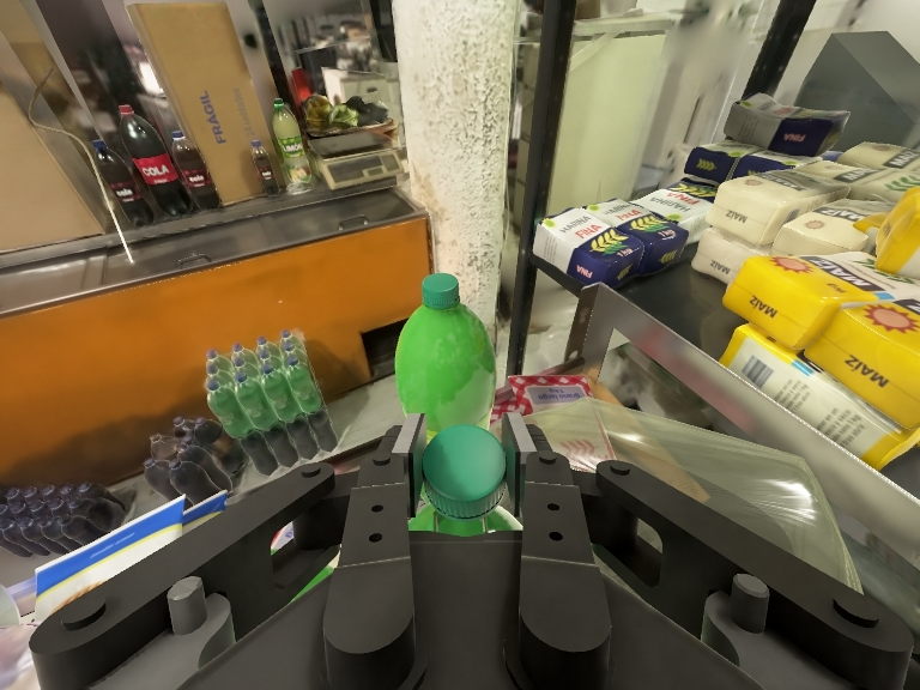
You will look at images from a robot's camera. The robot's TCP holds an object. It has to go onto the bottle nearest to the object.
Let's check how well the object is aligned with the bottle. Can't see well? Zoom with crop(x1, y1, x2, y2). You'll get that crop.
crop(390, 410, 590, 610)
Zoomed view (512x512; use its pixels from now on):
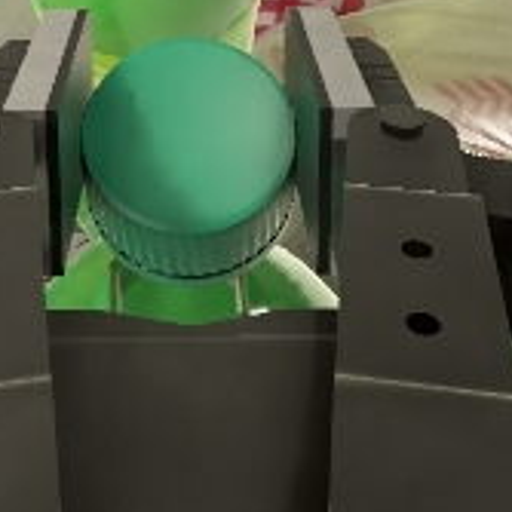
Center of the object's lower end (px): (190, 180)
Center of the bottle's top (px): (177, 287)
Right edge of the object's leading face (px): (294, 175)
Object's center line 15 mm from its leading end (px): (188, 130)
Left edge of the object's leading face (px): (85, 184)
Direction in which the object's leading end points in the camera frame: [0.02, 0.71, 0.71]
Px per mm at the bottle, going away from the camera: 5.8
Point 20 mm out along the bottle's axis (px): (174, 232)
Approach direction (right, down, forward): [0.02, 0.75, 0.66]
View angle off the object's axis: 25.7 deg
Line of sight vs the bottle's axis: 23.8 deg
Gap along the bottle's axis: 35.9 mm
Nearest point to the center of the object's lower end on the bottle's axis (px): (172, 181)
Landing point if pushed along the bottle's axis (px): (193, 286)
